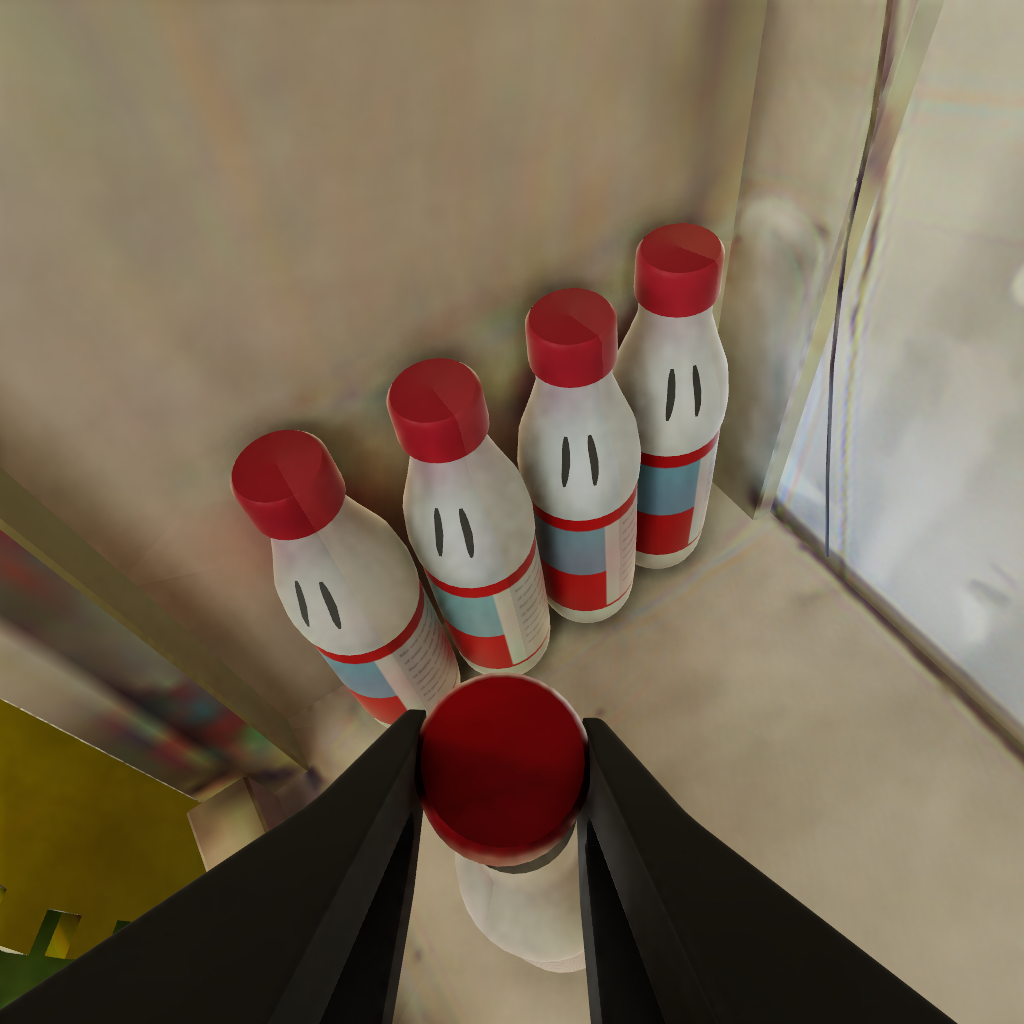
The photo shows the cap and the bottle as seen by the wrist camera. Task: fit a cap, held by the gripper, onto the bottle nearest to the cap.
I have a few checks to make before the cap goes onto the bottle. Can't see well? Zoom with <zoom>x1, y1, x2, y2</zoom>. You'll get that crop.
<zoom>350, 620, 650, 920</zoom>
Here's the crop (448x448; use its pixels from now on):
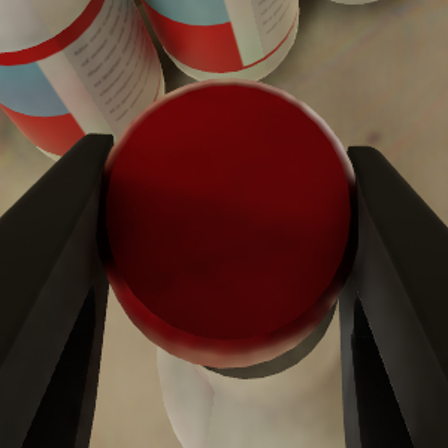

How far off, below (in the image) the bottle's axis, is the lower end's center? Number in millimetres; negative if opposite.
-0.5

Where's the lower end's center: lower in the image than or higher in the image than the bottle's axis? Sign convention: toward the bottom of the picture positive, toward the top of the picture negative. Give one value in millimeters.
-0.5

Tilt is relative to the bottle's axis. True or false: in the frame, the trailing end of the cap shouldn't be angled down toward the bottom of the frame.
True

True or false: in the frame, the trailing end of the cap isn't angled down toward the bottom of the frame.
False
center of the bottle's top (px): [248, 278]
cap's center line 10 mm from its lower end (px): [227, 214]
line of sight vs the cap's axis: 9.0°
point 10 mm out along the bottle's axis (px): [238, 257]
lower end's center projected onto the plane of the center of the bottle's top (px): [247, 274]
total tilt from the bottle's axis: 9.3°
